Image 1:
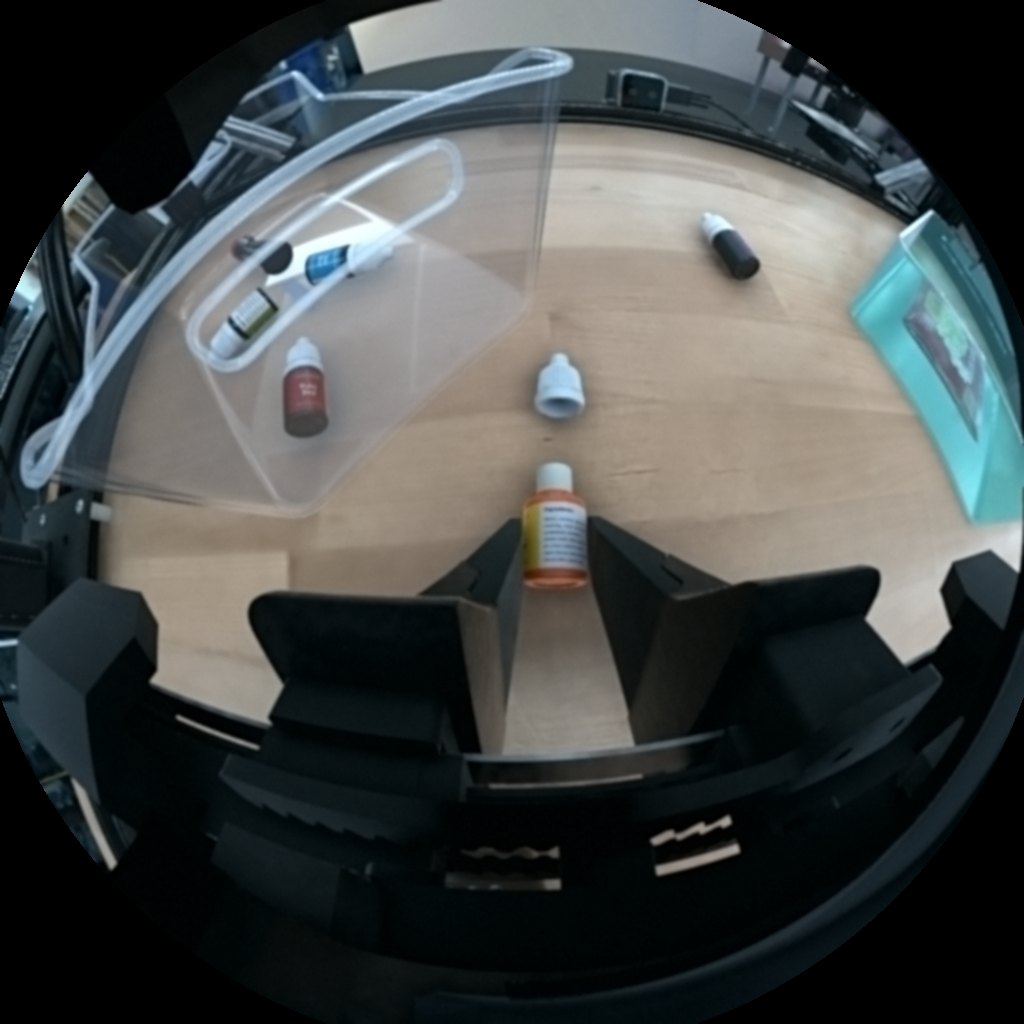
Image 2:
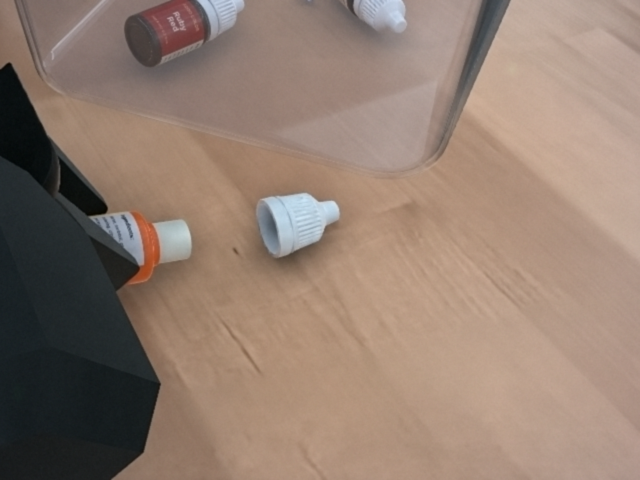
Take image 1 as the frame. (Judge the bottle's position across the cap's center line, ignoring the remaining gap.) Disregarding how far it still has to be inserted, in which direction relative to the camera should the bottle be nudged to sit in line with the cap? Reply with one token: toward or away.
away

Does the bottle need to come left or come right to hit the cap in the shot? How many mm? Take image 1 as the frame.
Right, 1.7 mm

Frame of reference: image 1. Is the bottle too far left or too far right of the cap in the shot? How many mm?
Left, 1.7 mm

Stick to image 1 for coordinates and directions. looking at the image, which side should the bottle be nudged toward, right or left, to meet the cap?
right

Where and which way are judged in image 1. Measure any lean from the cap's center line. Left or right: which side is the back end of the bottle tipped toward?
Right

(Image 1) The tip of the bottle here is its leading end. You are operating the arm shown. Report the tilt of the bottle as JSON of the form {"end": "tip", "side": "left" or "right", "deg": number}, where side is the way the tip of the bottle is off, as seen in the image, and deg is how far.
{"end": "tip", "side": "left", "deg": 2}

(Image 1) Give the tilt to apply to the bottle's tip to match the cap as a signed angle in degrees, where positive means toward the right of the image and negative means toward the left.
+2°

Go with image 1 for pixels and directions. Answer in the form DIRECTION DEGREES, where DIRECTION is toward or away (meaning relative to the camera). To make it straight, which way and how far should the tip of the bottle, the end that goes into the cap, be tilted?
toward 10
